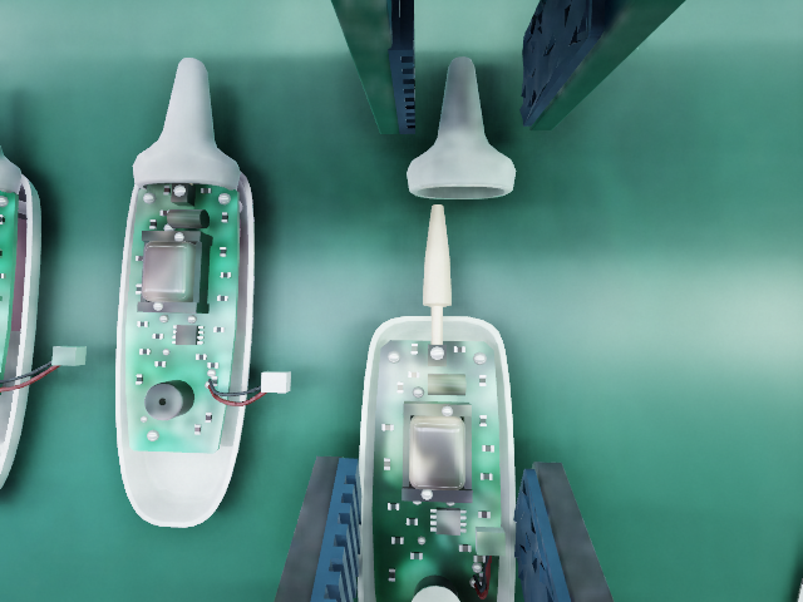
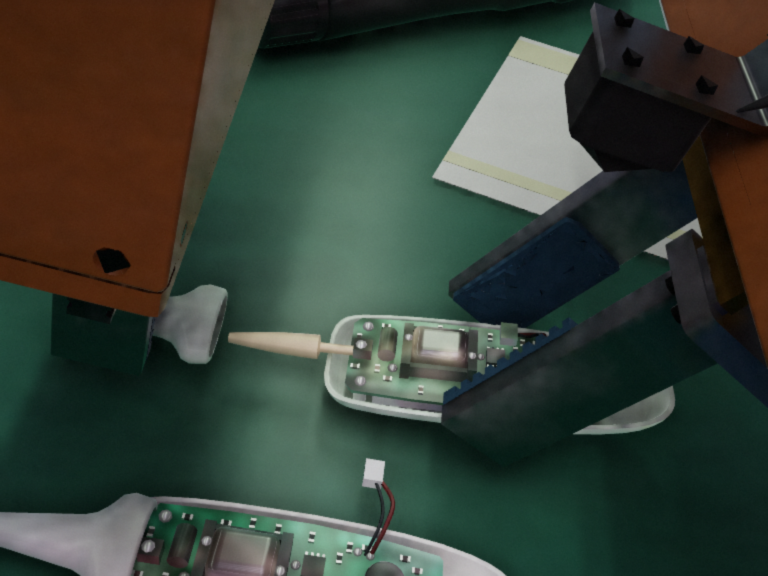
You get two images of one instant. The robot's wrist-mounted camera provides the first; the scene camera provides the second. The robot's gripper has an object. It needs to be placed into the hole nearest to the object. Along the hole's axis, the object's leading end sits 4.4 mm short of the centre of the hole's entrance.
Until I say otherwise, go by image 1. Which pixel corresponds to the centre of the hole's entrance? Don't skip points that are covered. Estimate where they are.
[460, 192]
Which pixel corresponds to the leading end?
[437, 206]
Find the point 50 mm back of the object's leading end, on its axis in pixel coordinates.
[436, 415]
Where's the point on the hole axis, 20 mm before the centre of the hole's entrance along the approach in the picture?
[460, 270]
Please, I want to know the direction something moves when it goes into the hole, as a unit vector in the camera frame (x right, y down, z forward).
[0.01, -1.00, 0.06]
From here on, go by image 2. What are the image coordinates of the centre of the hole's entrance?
[217, 325]
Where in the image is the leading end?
[229, 337]
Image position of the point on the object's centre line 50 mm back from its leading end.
[412, 357]
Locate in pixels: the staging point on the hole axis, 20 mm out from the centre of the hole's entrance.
[288, 337]
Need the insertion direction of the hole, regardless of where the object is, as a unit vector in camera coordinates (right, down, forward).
[-0.99, -0.16, -0.03]
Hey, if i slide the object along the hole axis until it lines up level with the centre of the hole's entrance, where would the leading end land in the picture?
[213, 334]
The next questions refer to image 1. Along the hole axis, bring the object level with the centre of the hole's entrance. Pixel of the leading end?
[437, 188]
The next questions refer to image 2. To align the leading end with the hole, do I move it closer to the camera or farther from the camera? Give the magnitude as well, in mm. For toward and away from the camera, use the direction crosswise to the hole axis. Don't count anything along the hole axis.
Farther, 5.8 mm
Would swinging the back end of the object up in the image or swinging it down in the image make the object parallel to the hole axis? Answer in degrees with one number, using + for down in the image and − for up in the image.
3
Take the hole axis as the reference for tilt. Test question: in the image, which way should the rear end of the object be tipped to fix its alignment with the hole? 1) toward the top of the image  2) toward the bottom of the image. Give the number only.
2
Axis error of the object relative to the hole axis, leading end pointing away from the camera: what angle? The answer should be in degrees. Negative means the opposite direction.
3
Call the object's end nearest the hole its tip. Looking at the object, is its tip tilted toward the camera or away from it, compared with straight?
away
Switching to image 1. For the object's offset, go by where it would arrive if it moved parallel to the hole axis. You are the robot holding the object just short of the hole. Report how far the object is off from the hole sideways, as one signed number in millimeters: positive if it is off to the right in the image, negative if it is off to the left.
-5.7 mm
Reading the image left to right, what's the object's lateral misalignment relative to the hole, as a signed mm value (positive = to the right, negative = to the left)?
-5.7 mm
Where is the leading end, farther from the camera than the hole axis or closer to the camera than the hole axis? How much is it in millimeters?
Closer, 2.8 mm
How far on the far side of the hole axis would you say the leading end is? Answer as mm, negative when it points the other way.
-2.8
